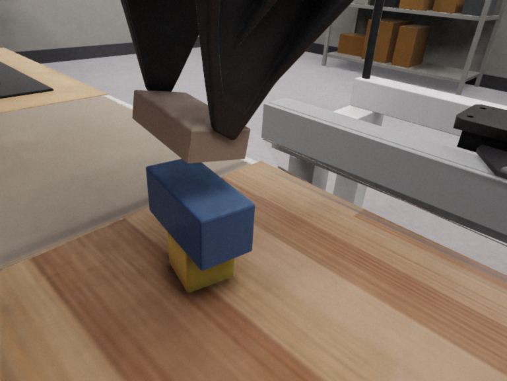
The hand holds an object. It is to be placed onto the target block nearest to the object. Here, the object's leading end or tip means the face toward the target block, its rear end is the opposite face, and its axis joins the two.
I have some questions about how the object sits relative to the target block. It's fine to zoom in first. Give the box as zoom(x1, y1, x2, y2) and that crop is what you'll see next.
zoom(70, 20, 330, 280)
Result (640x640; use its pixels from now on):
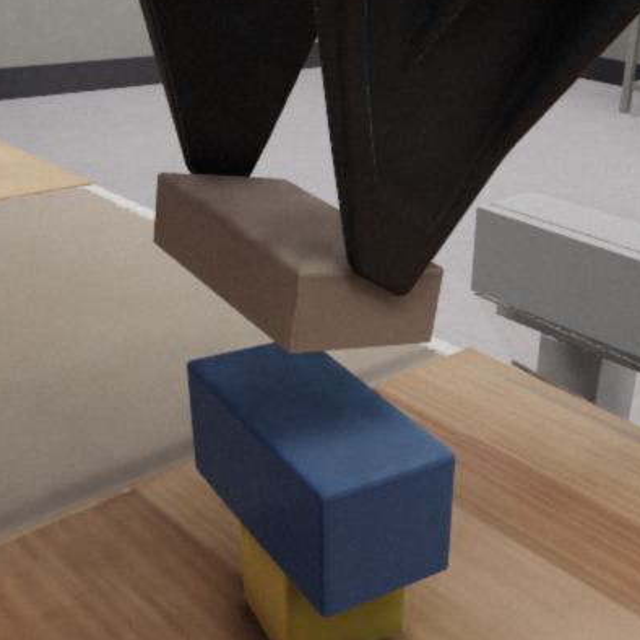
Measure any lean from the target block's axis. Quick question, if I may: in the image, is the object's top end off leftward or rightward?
It is off 8° rightward.
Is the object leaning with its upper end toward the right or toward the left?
Its upper end is leaning toward the right.
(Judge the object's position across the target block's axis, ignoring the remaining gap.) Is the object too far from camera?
Yes
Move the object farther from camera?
No
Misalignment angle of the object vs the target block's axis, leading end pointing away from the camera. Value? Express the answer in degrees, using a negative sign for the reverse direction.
-4
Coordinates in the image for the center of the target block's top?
(311, 402)
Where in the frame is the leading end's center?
(282, 288)
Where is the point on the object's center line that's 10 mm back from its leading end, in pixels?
(288, 236)
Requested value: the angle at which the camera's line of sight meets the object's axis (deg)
72
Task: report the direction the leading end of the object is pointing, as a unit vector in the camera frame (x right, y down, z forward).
[-0.18, 0.90, 0.41]
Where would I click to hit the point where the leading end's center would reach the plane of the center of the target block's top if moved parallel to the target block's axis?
(286, 388)
